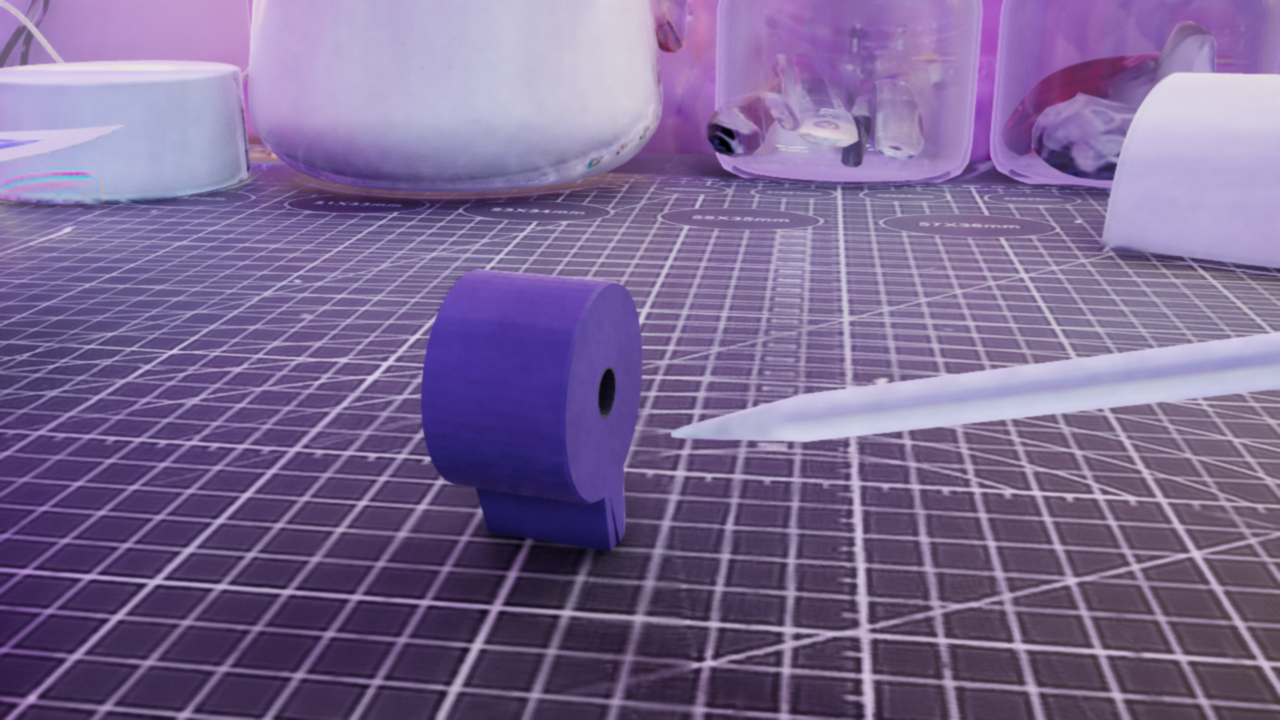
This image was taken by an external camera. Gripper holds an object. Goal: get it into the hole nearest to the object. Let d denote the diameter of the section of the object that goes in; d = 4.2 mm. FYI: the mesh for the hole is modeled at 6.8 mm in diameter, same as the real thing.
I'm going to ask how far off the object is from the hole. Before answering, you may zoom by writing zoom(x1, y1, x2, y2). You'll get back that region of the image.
zoom(520, 290, 850, 620)
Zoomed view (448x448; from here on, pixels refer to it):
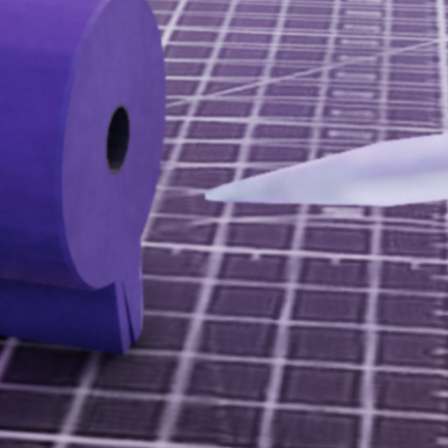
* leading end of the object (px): (206, 195)
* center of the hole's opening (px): (118, 139)
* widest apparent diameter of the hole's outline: 64 px
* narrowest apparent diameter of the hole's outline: 21 px
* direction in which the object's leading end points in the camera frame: [-0.91, 0.13, 0.39]
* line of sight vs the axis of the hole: 71°
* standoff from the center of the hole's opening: 10.4 mm
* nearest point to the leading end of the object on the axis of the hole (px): (213, 150)
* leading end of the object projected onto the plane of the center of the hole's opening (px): (110, 183)
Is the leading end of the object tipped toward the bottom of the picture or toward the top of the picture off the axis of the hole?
down
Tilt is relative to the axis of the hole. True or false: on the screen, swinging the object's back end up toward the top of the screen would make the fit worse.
True
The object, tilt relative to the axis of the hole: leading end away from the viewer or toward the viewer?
away
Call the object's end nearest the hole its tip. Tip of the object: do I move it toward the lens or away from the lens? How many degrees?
Toward the lens, 6°
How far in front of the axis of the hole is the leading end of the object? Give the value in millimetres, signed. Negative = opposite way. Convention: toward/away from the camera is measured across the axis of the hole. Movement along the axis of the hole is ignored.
0.6
